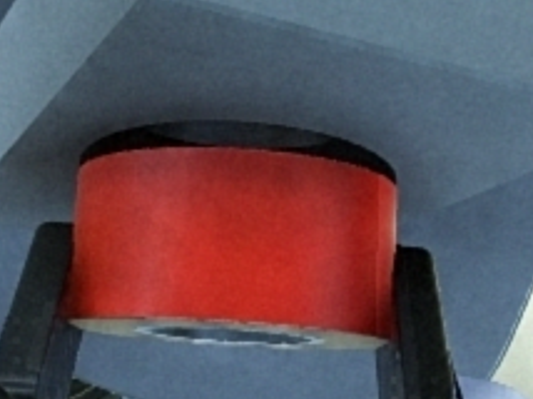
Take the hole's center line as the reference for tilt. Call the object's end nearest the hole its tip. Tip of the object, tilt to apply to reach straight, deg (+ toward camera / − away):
-6°

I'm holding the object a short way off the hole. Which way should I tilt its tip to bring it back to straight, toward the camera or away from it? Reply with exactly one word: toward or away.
away

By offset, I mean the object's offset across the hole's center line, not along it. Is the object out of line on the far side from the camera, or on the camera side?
On the camera side, 5.2 mm.

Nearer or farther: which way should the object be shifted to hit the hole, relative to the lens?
Farther

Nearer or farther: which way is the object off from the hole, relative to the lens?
Nearer
